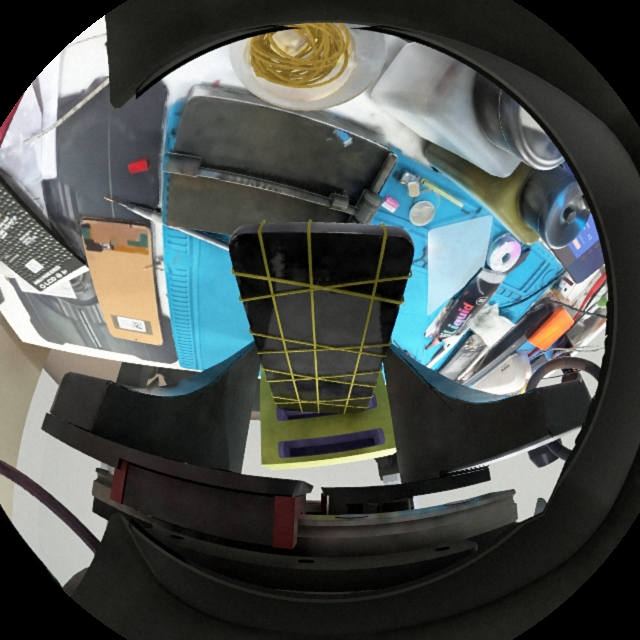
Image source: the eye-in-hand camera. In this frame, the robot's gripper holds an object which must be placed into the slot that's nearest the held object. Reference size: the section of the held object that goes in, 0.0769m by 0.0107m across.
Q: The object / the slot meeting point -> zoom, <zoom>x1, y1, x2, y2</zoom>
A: <zoom>140, 110, 490, 460</zoom>
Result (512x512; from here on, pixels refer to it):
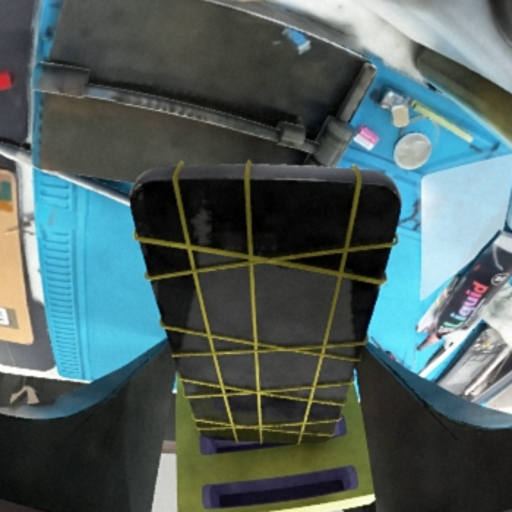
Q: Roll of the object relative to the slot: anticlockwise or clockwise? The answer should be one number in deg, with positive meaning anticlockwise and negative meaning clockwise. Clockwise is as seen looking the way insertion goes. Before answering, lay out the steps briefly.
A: Across its leading end, its midline runs from (212, 434) to (319, 438)
Matched to the slot, that would run from (212, 441) to (318, 431)
So it's rolled about 9° clockwise
Answer: -9
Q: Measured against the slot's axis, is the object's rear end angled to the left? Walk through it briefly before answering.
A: Leading end at (265, 437)
50 mm back along its center line: (265, 396)
If it were straight, that would be at (257, 401)
The difference has a component of 9.1 px to the right
At about 2.12 px/mm, that's 9.1 / 2.12 = 4.3 mm
Its rear end leans asin(4.3 / 50) = 5° that way, so its leading end points to the left
Answer: no
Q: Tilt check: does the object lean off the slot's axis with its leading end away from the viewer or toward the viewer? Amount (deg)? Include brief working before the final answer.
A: If it were straight, the object would be seen about 20° from end-on
It's seen about 23° from end-on
Its rear end leans 23 - 20 = 3° away from the viewer, so its leading end points toward the viewer
Answer: 3° toward
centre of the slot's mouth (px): (272, 435)
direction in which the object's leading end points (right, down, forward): [0.01, 0.68, 0.73]
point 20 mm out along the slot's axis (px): (270, 423)
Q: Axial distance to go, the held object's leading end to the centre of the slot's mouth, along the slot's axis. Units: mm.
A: Can't tell exactly from this far: probably 0 to 8 mm. A closer look would settle it.
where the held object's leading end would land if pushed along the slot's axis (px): (266, 438)
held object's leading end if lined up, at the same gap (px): (272, 434)
